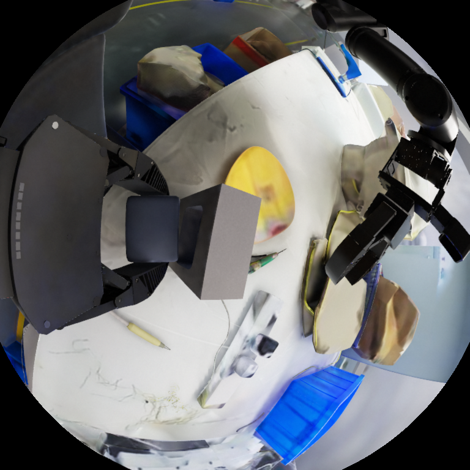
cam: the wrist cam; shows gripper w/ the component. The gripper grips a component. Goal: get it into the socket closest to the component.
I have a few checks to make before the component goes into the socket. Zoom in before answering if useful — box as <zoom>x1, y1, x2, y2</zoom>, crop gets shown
<zoom>90, 170, 230, 310</zoom>
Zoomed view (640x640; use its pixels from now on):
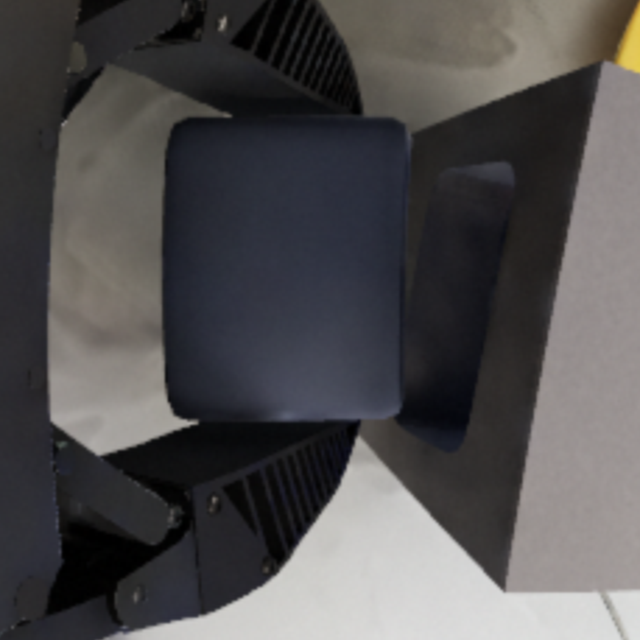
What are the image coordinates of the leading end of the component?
(400, 269)
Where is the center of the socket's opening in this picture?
(444, 303)
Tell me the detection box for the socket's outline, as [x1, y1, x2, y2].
[394, 162, 513, 452]
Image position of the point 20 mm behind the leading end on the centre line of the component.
(311, 267)
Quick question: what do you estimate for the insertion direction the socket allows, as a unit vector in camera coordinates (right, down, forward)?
[0.82, 0.17, 0.55]
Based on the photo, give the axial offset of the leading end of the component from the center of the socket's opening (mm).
11.8
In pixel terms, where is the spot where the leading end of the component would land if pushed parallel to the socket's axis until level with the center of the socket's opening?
(449, 278)
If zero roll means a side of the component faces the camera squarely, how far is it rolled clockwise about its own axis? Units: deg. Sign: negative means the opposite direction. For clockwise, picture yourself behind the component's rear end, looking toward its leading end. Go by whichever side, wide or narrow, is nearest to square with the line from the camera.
3
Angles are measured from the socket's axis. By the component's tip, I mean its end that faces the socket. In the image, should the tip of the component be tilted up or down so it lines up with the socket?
down
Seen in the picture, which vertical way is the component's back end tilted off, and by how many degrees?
Down, 9°
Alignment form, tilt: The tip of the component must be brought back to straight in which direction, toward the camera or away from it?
The tip must be brought back 12° away from the camera.
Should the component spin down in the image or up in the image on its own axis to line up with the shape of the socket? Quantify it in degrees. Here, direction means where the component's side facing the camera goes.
2° up
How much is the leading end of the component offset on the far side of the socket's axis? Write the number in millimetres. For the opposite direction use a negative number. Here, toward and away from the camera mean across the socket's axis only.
-0.2
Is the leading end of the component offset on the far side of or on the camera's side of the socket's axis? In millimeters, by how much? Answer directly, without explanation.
0.2 mm to the camera's side
